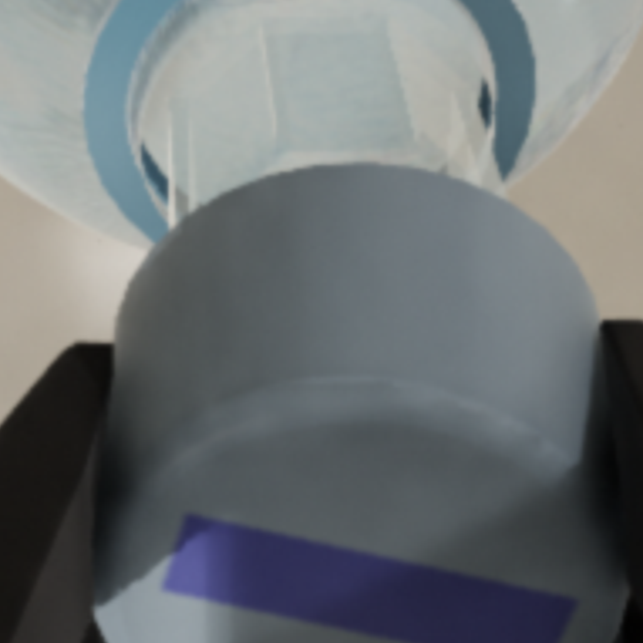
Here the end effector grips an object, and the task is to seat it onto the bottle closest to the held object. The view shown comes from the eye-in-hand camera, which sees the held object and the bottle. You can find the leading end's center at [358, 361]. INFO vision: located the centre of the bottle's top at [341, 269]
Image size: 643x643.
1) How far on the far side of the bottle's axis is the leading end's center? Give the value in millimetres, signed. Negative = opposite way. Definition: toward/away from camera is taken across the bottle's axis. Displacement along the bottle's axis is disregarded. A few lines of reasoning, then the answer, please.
Leading end at [358, 361], bottle at [341, 269]
Gap along the axis ≈ 11.0 mm
Pushed straight on, it lands at [337, 244]
Its miss has a component of 25.8 px closer to the camera
Scale that way ≈ 12.52 px/mm
Offset = 25.8 / 12.52 = 2.1 mm
So: -2.1

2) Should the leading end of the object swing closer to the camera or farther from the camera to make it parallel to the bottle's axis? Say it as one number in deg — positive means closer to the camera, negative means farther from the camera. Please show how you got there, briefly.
Leading end at [358, 361]
10 mm back along its center line: [358, 490]
If it were straight, that would be at [380, 487]
The difference has a component of 0.1 px farther from the camera
At about 13.78 px/mm, that's 0.1 / 13.78 = 0.0 mm
Its tail end leans asin(0.0 / 10) = 0° that way
So: 0

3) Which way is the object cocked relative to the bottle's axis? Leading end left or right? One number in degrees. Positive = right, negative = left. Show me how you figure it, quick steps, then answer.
Leading end at [358, 361]
10 mm back along its center line: [358, 490]
If it were straight, that would be at [380, 487]
The difference has a component of 22.6 px left
At about 18.68 px/mm, that's 22.6 / 18.68 = 1.2 mm
Its tail end leans asin(1.2 / 10) = 7° that way, so its leading end points right
So: +7

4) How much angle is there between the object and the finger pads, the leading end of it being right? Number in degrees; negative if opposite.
0

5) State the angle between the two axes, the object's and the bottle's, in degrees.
7
